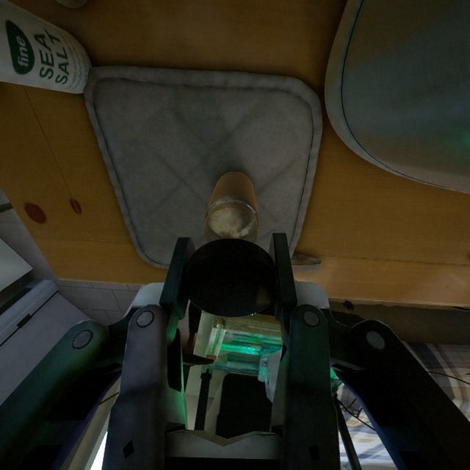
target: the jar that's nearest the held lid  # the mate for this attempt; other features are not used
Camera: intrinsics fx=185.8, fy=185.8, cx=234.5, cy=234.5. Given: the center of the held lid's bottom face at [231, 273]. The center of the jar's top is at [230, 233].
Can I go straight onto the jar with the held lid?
No. Tilt the held lid's tail end 3 degrees toward the viewer, pivoting on its leading end. Shift the held lid 2 mm to the left and 2 mm toward the viewer. Then push it straight on.

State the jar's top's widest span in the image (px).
54 px

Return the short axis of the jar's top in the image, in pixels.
47 px

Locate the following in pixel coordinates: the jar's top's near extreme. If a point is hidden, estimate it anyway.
[232, 207]

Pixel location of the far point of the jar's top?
[229, 254]

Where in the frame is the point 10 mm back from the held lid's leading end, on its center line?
[230, 289]

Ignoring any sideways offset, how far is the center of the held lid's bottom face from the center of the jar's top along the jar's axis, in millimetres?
35 mm

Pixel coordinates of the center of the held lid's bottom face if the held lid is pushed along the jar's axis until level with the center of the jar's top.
[234, 236]

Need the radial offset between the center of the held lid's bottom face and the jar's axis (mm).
3 mm
